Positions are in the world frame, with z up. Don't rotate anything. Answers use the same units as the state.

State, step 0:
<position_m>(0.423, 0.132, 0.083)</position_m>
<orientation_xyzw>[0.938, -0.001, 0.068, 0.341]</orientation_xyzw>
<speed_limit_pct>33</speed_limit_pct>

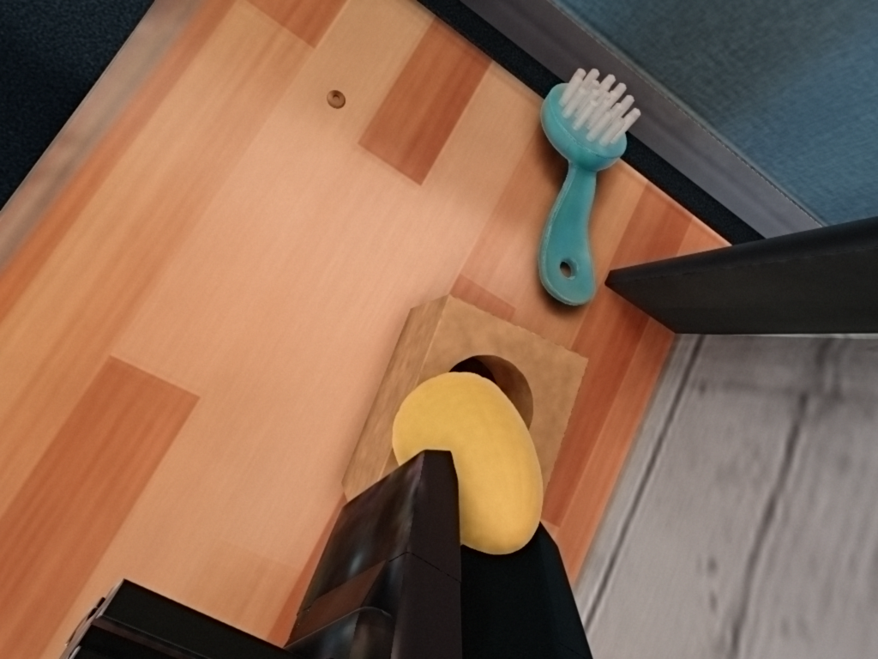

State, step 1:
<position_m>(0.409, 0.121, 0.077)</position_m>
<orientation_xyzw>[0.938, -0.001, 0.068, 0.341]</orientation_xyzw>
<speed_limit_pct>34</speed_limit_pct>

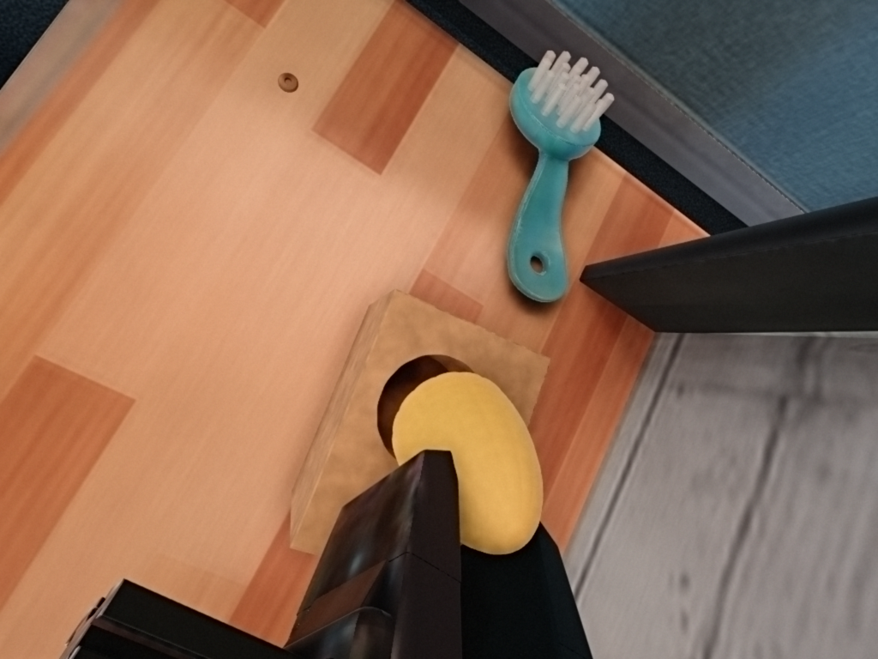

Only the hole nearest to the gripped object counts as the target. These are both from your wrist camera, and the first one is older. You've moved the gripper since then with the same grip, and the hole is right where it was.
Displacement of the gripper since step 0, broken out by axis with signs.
(-0.014, -0.011, -0.006)
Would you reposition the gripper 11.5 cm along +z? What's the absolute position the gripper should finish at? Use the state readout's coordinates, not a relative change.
(0.409, 0.121, 0.192)
